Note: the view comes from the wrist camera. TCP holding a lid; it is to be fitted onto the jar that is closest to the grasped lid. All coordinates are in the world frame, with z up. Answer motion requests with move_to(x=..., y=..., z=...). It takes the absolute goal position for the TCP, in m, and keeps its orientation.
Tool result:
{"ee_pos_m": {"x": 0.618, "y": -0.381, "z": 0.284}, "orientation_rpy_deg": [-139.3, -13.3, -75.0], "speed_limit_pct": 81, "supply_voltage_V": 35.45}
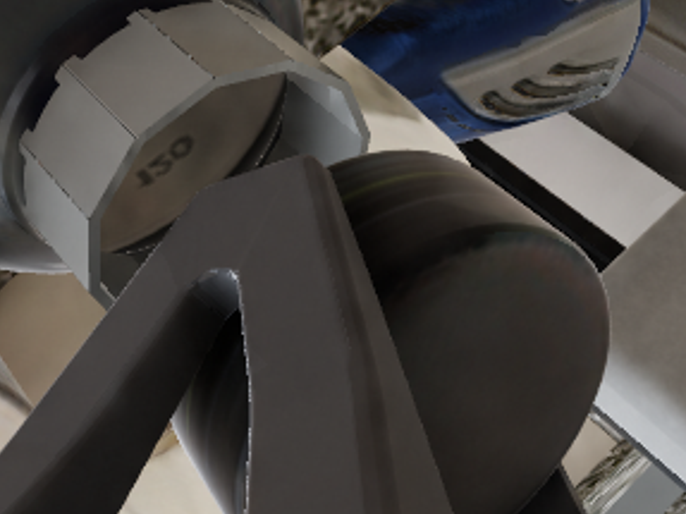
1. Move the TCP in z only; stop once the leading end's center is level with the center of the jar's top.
move_to(x=0.618, y=-0.381, z=0.264)
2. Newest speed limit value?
81%
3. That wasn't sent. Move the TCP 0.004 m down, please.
move_to(x=0.618, y=-0.381, z=0.280)
